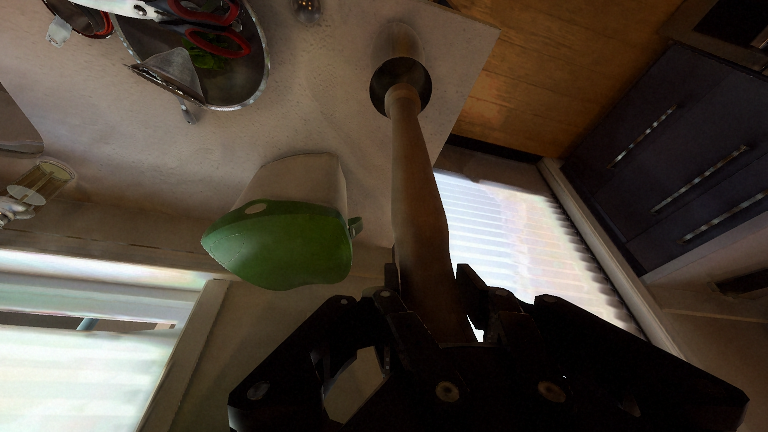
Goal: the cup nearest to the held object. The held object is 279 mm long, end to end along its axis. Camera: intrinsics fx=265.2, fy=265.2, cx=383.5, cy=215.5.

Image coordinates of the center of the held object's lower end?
[401, 99]

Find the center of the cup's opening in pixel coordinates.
[400, 90]

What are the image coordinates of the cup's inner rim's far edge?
[404, 119]

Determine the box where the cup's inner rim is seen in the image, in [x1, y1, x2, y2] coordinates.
[370, 57, 431, 118]

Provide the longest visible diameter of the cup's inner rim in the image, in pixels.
63

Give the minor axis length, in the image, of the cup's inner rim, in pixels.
60

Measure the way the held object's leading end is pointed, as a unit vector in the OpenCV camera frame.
[-0.02, -0.75, 0.66]

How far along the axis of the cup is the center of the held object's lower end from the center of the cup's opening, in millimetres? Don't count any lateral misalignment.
Can't tell exactly from this far: about 21 to 59 mm. A closer look would settle it.

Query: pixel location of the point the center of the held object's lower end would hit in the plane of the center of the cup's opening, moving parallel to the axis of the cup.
[399, 85]

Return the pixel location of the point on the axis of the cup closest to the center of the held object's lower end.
[402, 105]

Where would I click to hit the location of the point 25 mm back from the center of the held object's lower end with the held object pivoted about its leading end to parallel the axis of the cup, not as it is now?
[402, 110]

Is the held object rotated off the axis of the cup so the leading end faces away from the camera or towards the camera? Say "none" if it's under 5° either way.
none

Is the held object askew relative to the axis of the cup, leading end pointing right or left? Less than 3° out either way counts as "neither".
neither

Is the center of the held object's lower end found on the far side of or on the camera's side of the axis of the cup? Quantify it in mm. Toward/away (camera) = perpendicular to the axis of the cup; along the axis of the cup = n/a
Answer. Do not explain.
7 mm to the camera's side

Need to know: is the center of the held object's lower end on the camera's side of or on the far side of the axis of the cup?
camera's side
